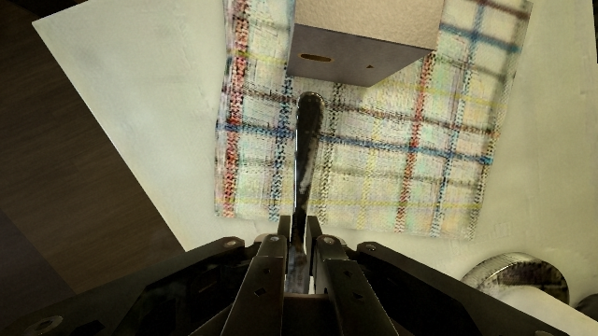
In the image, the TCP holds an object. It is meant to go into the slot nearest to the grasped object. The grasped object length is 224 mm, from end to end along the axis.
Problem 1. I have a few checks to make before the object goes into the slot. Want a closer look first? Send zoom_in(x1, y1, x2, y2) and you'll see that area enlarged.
zoom_in(190, 0, 400, 210)
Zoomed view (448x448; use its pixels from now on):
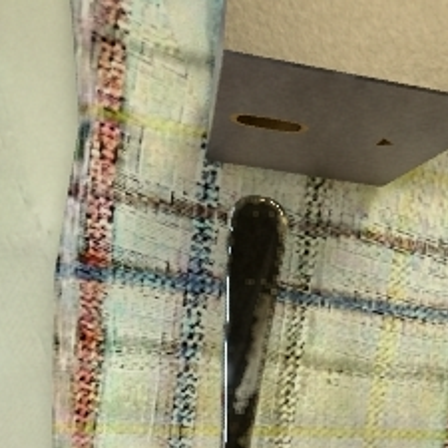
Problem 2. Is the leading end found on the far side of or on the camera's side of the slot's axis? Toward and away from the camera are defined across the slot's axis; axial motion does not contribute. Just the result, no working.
camera's side
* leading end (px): [260, 196]
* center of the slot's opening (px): [269, 123]
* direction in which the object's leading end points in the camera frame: [0.10, -0.99, -0.12]
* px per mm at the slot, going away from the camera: 1.6
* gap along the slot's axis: 22.3 mm
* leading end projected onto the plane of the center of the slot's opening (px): [268, 119]
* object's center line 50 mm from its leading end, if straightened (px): [245, 354]
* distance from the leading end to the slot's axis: 2.7 mm
